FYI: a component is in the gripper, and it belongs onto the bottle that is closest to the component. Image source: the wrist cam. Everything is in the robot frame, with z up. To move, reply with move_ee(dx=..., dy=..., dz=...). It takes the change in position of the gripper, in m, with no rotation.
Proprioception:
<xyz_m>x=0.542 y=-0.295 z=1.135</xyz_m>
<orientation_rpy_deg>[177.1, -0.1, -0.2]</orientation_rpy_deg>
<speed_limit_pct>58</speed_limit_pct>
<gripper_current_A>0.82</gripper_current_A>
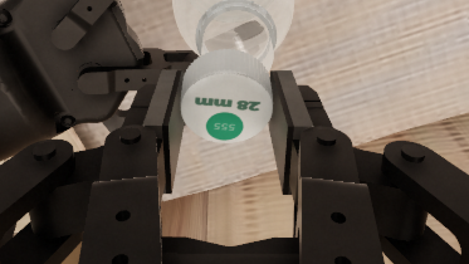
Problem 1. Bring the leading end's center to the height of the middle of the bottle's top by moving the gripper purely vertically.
move_ee(dx=0.000, dy=0.000, dz=-0.007)
